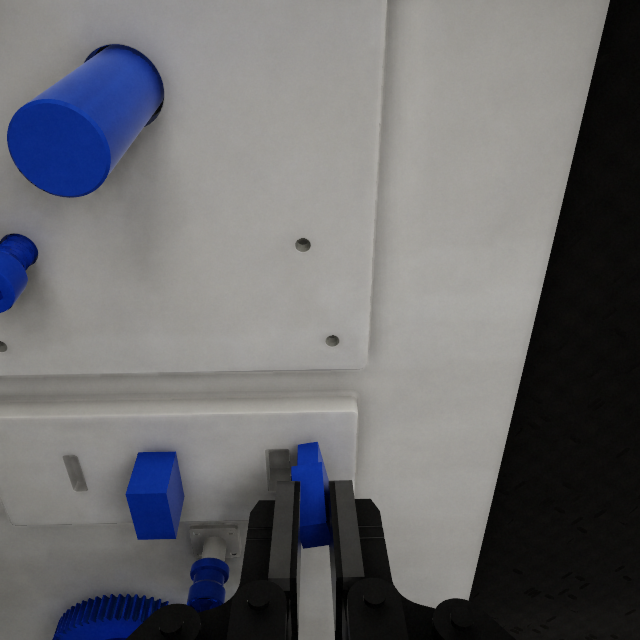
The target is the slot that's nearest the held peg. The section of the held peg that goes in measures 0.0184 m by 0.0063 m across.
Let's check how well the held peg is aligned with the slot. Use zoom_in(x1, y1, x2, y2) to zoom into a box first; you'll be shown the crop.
zoom_in(180, 380, 380, 580)
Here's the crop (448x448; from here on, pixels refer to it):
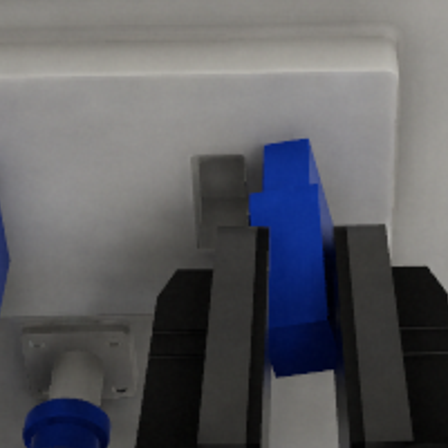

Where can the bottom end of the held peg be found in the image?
[299, 187]

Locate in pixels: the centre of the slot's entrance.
[220, 204]

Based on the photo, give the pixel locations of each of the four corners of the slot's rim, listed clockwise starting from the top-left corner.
[190, 156], [244, 155], [248, 249], [197, 250]

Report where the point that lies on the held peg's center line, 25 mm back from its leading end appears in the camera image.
[301, 337]

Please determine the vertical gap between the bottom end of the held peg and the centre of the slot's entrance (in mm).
1.8 mm

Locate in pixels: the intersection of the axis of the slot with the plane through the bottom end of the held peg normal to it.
[219, 214]

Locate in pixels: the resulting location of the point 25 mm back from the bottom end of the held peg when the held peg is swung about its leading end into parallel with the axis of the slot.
[303, 338]

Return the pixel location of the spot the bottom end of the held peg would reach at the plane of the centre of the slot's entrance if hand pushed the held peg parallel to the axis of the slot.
[299, 177]

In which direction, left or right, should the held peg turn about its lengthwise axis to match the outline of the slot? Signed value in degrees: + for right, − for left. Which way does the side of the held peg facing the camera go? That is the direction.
+11

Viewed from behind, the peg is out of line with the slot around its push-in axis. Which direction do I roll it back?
Clockwise

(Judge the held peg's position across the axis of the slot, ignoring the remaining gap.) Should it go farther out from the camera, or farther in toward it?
Farther out from the camera, 5.4 mm.

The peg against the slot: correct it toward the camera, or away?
away

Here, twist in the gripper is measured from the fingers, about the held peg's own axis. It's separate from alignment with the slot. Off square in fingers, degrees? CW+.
-12°

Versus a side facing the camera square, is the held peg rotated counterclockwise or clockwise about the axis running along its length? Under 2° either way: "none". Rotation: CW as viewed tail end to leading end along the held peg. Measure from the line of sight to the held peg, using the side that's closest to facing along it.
counterclockwise

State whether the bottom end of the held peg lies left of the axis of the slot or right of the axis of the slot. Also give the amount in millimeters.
right, 11.2 mm

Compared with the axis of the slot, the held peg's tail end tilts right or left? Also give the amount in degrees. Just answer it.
left, 1°

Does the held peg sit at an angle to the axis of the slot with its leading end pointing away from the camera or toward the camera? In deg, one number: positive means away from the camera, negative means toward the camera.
0

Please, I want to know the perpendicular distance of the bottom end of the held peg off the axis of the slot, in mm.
12.5 mm
